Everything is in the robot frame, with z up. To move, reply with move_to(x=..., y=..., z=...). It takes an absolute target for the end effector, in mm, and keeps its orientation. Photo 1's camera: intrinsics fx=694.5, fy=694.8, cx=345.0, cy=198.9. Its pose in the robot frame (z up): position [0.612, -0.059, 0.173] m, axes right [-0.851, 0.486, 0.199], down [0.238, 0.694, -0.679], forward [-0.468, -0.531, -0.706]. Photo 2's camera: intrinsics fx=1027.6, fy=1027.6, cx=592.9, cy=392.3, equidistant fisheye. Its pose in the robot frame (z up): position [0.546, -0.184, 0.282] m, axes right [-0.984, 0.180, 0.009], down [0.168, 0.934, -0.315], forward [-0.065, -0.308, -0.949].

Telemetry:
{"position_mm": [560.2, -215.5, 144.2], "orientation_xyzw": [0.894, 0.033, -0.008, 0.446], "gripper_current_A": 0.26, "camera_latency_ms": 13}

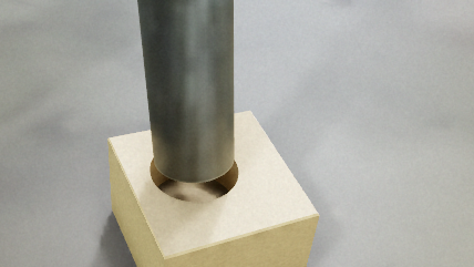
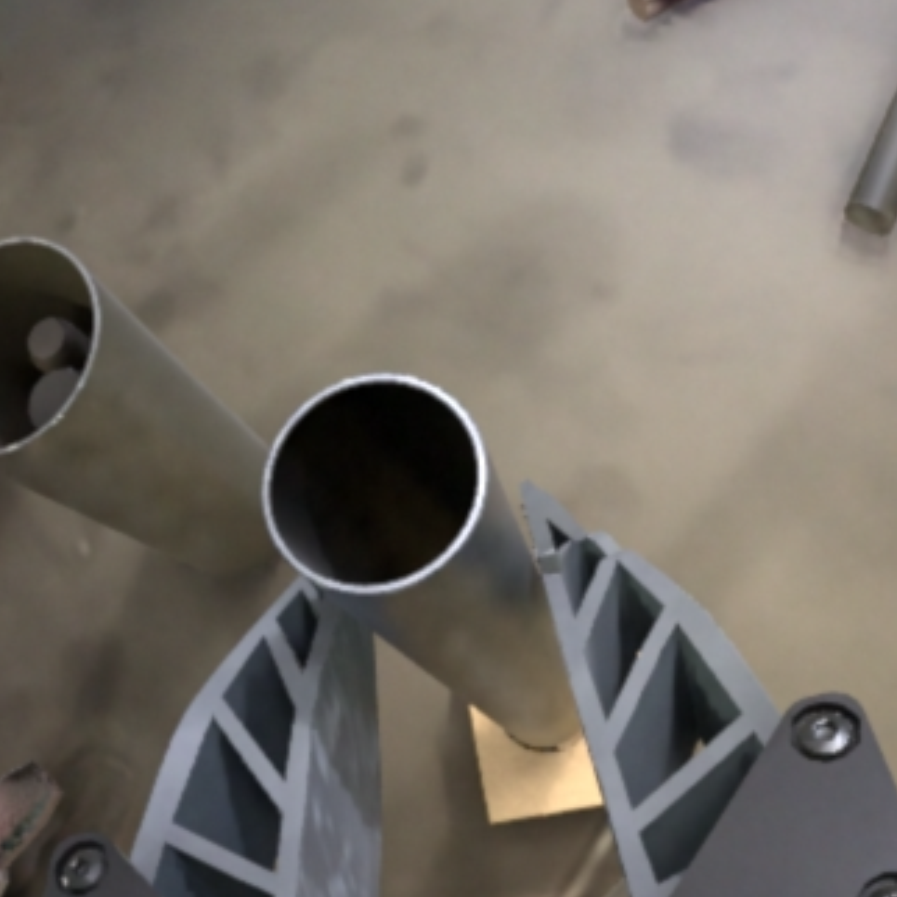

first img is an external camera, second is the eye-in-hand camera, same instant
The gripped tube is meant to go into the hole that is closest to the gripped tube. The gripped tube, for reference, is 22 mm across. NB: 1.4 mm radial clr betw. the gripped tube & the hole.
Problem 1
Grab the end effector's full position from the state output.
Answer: [560.2, -215.5, 144.2]

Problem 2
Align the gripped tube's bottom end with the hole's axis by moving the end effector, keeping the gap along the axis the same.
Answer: move_to(x=559.9, y=-215.4, z=144.2)
